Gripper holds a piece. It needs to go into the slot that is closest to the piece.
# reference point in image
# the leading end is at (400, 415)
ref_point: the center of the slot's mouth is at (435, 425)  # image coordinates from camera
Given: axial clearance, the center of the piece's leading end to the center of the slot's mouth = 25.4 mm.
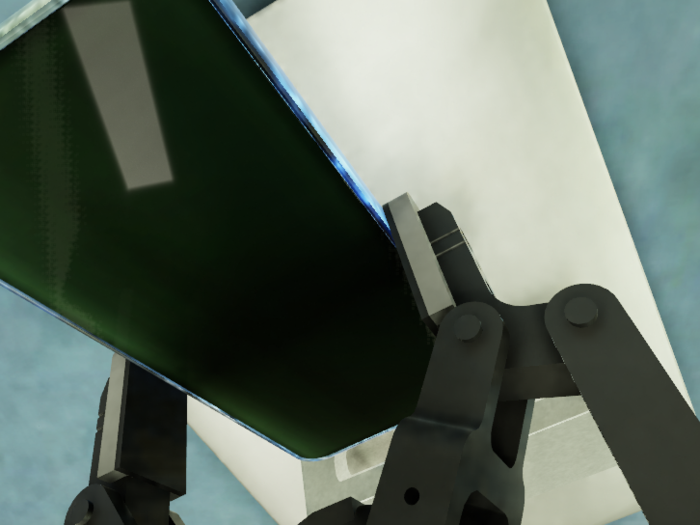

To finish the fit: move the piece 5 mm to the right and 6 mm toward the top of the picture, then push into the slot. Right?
No. Swing the piece's rear end 3° toward the top of the picture, pivoting on its leading end. Then make that move, and push it straight in.
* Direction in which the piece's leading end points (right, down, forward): [0.48, 0.56, 0.68]
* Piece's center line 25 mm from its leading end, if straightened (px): (370, 383)
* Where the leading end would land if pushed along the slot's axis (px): (426, 443)
